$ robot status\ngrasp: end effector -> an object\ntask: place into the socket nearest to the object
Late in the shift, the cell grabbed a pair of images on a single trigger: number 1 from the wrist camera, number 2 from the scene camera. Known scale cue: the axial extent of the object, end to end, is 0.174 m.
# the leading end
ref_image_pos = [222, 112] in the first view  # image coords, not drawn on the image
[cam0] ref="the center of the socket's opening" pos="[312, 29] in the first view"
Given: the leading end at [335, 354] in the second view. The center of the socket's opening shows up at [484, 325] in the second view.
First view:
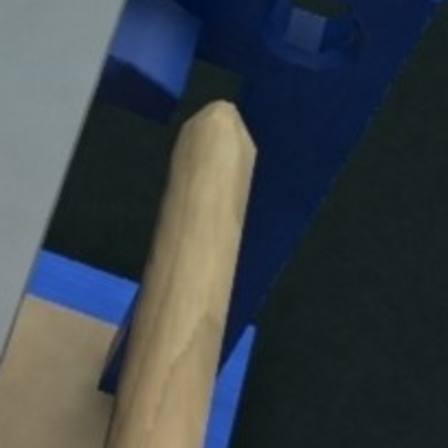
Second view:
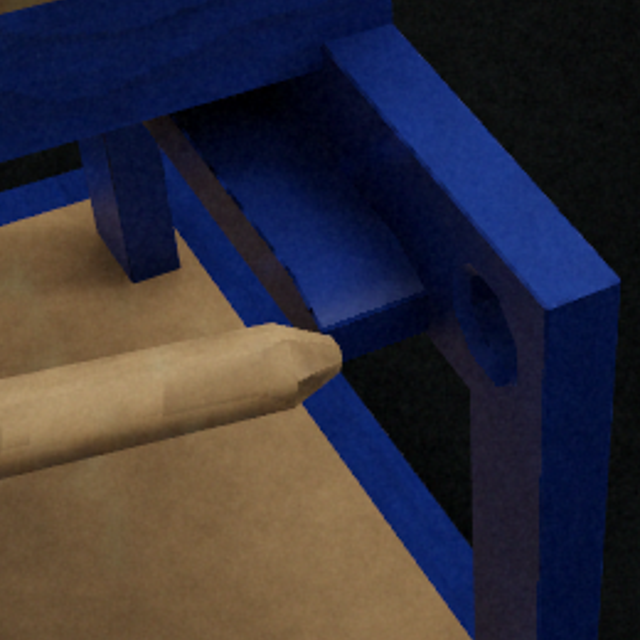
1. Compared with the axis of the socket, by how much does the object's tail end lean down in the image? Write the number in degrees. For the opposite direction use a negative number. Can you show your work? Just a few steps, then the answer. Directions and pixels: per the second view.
Leading end at [335, 354]
20 mm back along its center line: [124, 401]
If it were straight, that would be at [125, 434]
The difference has a component of 30.4 px up in the image
At about 11.58 px/mm, that's 30.4 / 11.58 = 2.6 mm
Its tail end leans asin(2.6 / 20) = 7° that way, so its leading end points down in the image
=> -7

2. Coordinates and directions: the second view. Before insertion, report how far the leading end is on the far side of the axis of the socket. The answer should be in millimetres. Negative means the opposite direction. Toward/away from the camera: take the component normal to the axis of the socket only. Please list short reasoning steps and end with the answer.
The second view: leading end at [335, 354], socket at [484, 325]
The first view: leading end at [222, 112], socket at [312, 29]
Let g be the gap along the axis, d the offset away from the second view's camera, and s the offset downward in the second view
s ≈ -2.5 mm
In the second view it looks 13.8 mm out along the axis: 0.94 g + 0.34 d = 13.8
In the first view it looks -7.2 mm across the axis (right is positive): -0.78 d + 0.63 s = -7.2
Solving: g = 12.1 mm, d = 7.2 mm
=> +7.2

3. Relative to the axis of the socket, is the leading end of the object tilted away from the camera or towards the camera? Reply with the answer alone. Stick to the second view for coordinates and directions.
Away
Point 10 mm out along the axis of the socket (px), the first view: [295, 99]
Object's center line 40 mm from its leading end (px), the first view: [163, 396]
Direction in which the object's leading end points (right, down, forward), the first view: [0.13, -0.51, 0.85]
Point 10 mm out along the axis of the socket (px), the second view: [387, 363]
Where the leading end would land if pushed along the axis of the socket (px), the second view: [450, 310]
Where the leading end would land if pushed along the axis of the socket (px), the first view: [245, 28]
